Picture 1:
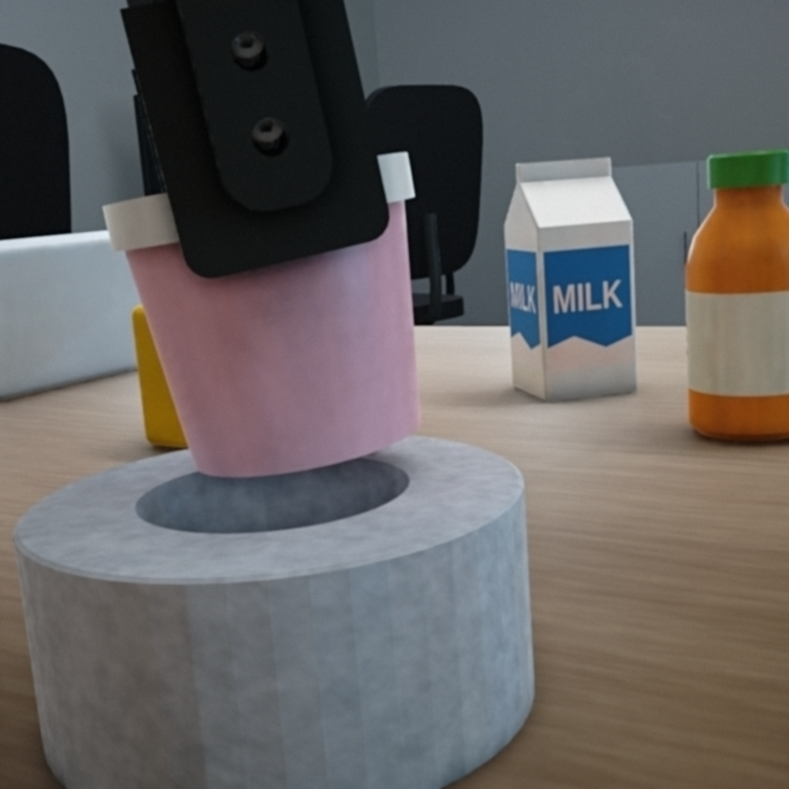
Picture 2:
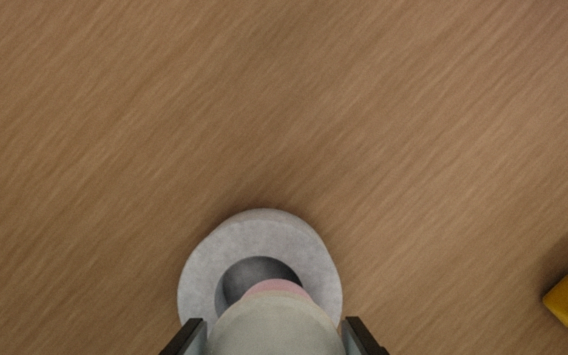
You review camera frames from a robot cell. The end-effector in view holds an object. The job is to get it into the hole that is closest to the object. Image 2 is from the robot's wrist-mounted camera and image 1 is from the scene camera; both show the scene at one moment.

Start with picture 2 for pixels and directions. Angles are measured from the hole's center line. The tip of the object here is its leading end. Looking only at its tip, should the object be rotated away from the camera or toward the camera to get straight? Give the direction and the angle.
Toward the camera, 6°
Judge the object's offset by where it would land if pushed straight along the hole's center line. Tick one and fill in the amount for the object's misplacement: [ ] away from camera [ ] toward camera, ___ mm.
Away from camera, 7.0 mm
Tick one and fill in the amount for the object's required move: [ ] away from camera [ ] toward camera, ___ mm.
Toward camera, 7.0 mm
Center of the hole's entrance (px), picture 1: [273, 490]
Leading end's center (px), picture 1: [308, 440]
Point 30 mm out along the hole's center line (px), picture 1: [258, 328]
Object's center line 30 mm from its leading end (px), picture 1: [277, 287]
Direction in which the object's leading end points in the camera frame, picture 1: [0.17, 0.97, 0.19]
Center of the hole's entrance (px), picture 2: [259, 300]
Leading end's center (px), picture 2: [276, 320]
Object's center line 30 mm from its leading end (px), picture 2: [275, 347]
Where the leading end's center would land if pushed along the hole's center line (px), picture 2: [276, 315]
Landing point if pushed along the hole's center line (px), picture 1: [311, 472]
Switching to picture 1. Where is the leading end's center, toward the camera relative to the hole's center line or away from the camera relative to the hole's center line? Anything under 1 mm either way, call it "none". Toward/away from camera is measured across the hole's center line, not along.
Away
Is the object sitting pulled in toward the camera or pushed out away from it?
Pushed out away from the camera, 10.0 mm.
